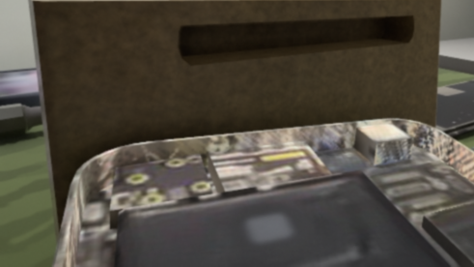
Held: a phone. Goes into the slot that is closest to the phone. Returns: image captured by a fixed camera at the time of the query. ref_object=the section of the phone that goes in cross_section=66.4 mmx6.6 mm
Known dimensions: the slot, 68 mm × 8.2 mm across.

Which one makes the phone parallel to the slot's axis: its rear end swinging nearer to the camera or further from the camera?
Further
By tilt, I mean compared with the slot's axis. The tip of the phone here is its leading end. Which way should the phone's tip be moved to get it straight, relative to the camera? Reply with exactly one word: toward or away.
toward
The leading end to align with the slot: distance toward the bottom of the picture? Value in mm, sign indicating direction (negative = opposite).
-24.8
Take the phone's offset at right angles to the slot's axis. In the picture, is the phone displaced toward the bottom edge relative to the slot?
Yes
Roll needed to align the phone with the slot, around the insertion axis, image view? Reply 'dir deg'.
ccw 2.7
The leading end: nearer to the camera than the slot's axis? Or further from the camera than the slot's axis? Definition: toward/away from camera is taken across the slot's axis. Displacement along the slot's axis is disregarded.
Nearer
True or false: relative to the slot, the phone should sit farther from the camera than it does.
True
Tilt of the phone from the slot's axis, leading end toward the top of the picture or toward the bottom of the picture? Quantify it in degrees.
Up, 9.7°
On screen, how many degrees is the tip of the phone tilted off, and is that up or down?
9.7°, up
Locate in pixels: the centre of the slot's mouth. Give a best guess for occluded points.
[320, 36]
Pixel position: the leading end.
[279, 141]
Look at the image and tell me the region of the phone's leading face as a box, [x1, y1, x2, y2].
[113, 115, 399, 176]
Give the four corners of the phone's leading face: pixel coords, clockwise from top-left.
[113, 143], [399, 115], [395, 140], [114, 176]
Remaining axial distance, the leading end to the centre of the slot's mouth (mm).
15.5 mm
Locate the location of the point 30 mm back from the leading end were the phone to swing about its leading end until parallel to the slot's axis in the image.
[382, 199]
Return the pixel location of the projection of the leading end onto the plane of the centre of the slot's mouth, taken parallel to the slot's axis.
[245, 121]
